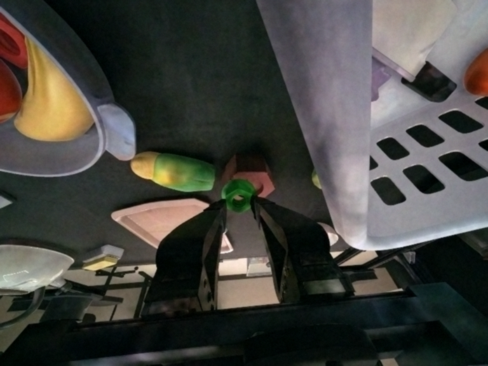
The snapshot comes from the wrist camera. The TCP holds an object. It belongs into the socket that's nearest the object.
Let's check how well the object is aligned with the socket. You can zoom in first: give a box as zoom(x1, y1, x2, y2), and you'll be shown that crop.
zoom(170, 120, 280, 230)
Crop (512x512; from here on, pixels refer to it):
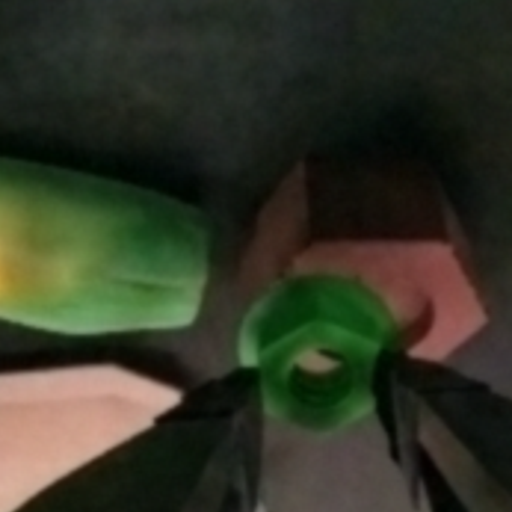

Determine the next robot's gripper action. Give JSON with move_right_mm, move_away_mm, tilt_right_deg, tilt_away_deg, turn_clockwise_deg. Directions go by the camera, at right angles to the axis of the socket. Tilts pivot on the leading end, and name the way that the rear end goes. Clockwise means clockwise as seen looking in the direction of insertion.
{"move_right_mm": 11.5, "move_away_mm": 22.6, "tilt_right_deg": -1, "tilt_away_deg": 22, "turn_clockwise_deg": 0}

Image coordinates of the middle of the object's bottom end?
[318, 345]

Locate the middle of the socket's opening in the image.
[367, 322]

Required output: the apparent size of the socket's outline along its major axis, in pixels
136 px

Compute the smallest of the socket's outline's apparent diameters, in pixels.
87 px

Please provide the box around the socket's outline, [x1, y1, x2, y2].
[299, 274, 434, 363]

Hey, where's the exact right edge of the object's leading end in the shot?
[398, 335]

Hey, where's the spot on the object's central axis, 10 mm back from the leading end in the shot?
[320, 370]

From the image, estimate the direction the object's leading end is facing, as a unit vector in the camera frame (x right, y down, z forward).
[-0.07, -0.44, 0.90]

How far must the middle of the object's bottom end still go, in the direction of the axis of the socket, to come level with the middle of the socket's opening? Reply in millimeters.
23.7 mm

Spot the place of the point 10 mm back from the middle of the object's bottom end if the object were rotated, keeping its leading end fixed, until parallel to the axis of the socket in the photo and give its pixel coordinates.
[321, 384]
